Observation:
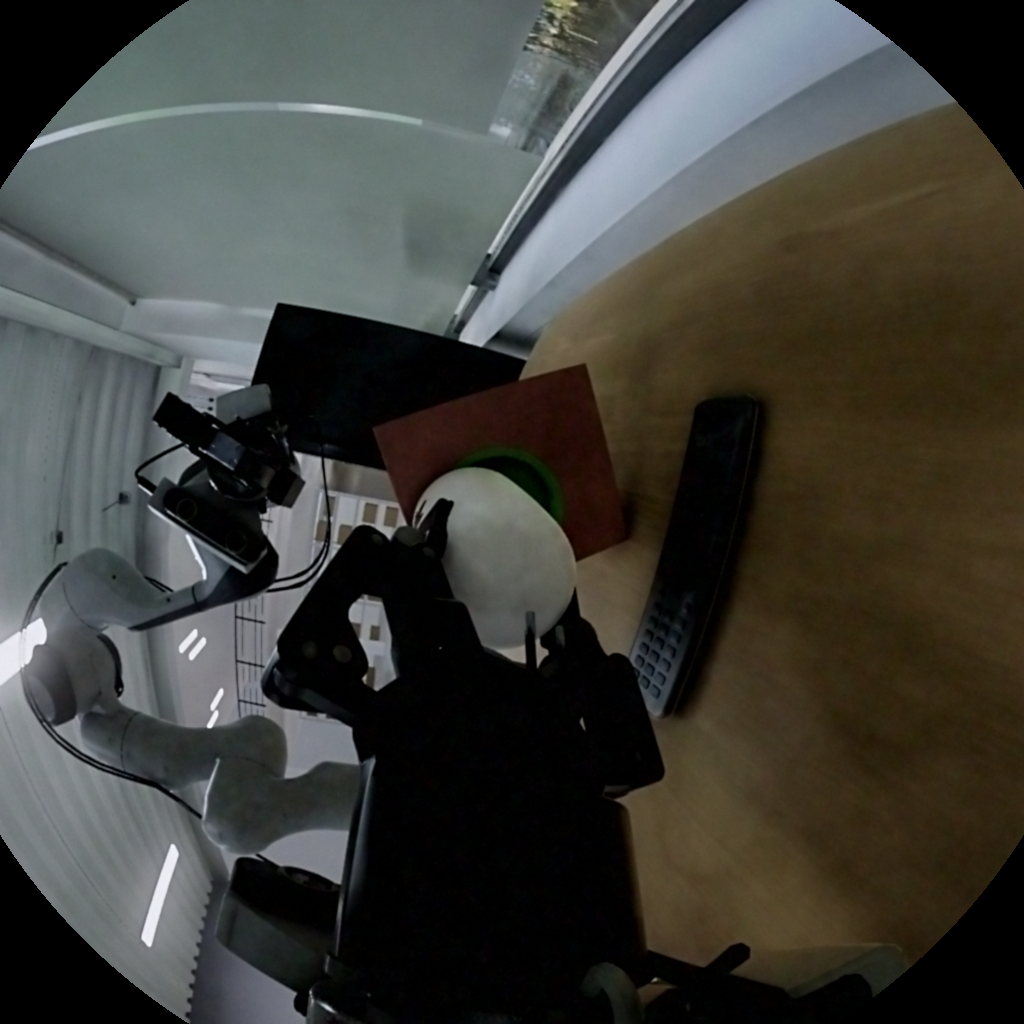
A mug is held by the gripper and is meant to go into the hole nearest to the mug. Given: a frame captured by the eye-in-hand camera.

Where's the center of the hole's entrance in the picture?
(500, 515)

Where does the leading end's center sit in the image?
(472, 525)

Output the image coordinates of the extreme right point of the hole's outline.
(555, 511)

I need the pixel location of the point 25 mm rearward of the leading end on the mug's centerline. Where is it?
(478, 538)

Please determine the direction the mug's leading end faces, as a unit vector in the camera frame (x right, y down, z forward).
[-0.23, -0.25, 0.94]

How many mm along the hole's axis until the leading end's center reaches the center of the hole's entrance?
4.0 mm

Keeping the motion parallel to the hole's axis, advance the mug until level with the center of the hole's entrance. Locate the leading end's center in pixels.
(470, 523)

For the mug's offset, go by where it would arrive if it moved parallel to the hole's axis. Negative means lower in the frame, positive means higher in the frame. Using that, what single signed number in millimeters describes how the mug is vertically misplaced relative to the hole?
-4.1 mm

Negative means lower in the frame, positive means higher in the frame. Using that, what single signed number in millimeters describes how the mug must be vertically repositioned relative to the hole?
+4.1 mm

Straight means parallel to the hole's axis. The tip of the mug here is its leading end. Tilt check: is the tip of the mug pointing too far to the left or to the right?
right

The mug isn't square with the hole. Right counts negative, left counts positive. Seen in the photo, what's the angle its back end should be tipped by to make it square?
-2.0°

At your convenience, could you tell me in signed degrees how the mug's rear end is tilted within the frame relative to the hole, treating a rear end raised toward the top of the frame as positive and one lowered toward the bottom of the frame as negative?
-2.4°

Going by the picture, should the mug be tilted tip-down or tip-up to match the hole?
tip-down

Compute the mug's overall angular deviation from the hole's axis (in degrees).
3.1
